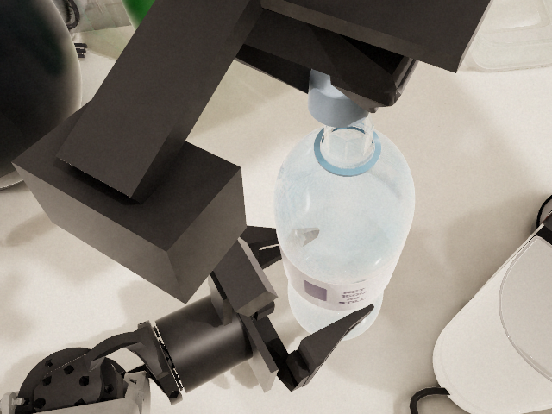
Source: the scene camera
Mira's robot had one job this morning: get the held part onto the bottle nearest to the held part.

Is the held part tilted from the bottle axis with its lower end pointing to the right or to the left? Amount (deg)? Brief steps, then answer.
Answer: Lower end at (339, 104)
10 mm back along its center line: (340, 87)
If it were straight, that would be at (339, 89)
The difference has a component of 1.0 px to the right
At about 2.32 px/mm, that's 1.0 / 2.32 = 0.4 mm
Its back end leans asin(0.4 / 10) = 2° that way, so its lower end points to the left
Final answer: 2° left
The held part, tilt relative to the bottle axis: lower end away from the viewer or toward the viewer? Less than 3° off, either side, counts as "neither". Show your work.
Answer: If it were straight, the held part would be seen about 40° from end-on
It's seen about 46° from end-on
Its back end leans 46 - 40 = 6° away from the viewer, so its lower end points toward the viewer
Final answer: toward
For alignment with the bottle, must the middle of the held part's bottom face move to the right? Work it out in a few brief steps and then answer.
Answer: Lower end at (339, 104), bottle at (349, 122)
Gap along the axis ≈ 5.3 mm
Pushed straight on, it lands at (338, 111)
Its miss has a component of 11.3 px to the left
Scale that way ≈ 2.19 px/mm
Offset = 11.3 / 2.19 = 5.2 mm
Final answer: yes
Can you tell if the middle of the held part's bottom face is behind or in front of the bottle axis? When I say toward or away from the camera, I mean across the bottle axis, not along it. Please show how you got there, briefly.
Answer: Lower end at (339, 104), bottle at (349, 122)
Gap along the axis ≈ 5.3 mm
Pushed straight on, it lands at (338, 111)
Its miss has a component of 10.5 px away from the viewer
Scale that way ≈ 1.74 px/mm
Offset = 10.5 / 1.74 = 6.0 mm
Final answer: behind
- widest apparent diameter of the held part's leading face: 63 px
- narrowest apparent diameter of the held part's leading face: 45 px
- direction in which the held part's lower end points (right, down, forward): [0.03, 0.55, 0.83]
